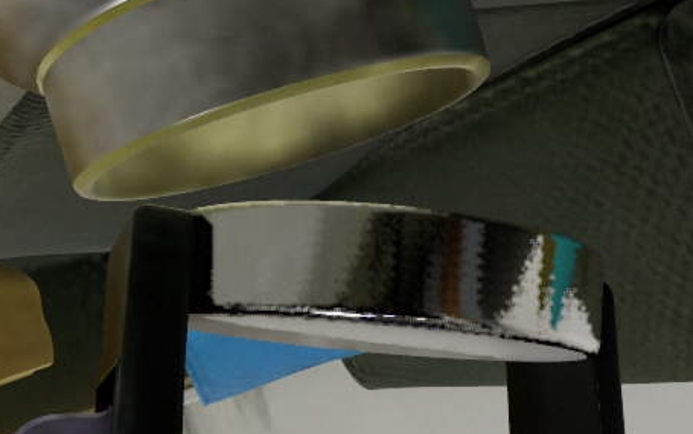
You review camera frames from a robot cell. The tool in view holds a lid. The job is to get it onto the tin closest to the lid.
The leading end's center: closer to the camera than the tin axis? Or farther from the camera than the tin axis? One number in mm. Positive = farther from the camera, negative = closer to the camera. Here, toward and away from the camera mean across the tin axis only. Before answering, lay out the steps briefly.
Leading end at [385, 251], tin at [289, 139]
Gap along the axis ≈ 19.4 mm
Pushed straight on, it lands at [347, 126]
Its miss has a component of 4.2 px farther from the camera
Scale that way ≈ 1.06 px/mm
Offset = 4.2 / 1.06 = 4.0 mm
=> 4.0

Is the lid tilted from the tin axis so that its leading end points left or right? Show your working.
Leading end at [385, 251]
10 mm back along its center line: [379, 317]
If it were straight, that would be at [404, 314]
The difference has a component of 25.0 px left
At about 6.7 px/mm, that's 25.0 / 6.7 = 3.7 mm
Its back end leans asin(3.7 / 10) = 22° that way, so its leading end points right
=> right

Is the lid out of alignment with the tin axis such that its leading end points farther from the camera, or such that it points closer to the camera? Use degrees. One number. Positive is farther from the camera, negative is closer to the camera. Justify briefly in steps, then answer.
If it were straight, the lid would be seen about 90° from end-on
It's seen about 80° from end-on
Its back end leans 90 - 80 = 10° closer to the camera, so its leading end points farther from the camera
=> 10

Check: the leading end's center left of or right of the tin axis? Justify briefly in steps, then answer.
Leading end at [385, 251], tin at [289, 139]
Gap along the axis ≈ 19.4 mm
Pushed straight on, it lands at [347, 126]
Its miss has a component of 59.2 px right
Scale that way ≈ 6.81 px/mm
Offset = 59.2 / 6.81 = 8.7 mm
=> right

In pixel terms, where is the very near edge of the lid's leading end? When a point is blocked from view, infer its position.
[397, 205]

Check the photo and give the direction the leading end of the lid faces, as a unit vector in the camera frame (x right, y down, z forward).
[0.08, -0.99, 0.13]

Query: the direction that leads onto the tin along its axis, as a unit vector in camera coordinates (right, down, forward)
[-0.29, -0.96, -0.03]
